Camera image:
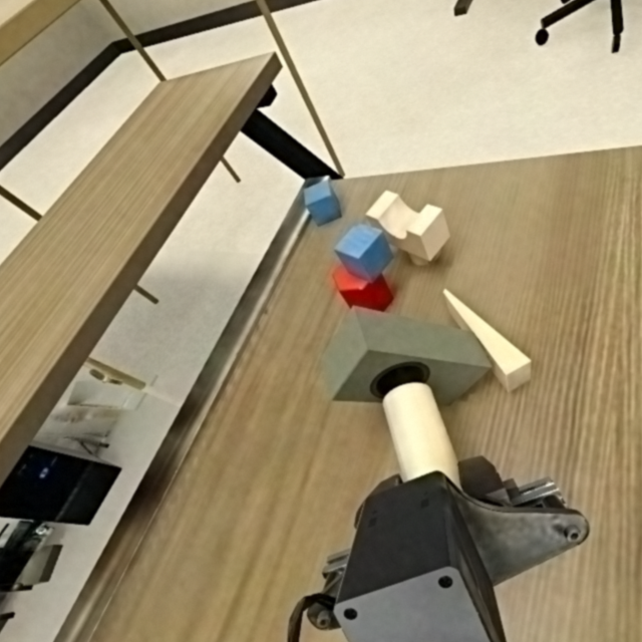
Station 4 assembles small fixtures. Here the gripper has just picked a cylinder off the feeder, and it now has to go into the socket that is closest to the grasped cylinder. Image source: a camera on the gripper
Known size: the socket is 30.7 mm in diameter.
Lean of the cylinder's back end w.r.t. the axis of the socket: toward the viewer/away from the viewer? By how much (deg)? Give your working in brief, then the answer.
If it were straight, the cylinder would be seen about 62° from end-on
It's seen about 60° from end-on
Its back end leans 62 - 60 = 2° toward the viewer, so its leading end points away from the viewer
Answer: toward, 2°

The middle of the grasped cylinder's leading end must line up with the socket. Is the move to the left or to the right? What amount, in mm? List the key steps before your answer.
Leading end at (407, 396), socket at (400, 381)
Gap along the axis ≈ 11.3 mm
Pushed straight in, it lands at (401, 381)
Its miss has a component of 0.7 px to the right
Scale that way ≈ 1.66 px/mm
Offset = 0.7 / 1.66 = 0.4 mm
Answer: left, 0.4 mm
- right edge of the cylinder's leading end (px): (431, 388)
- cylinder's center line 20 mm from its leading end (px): (416, 426)
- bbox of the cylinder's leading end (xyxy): [382, 381, 431, 410]
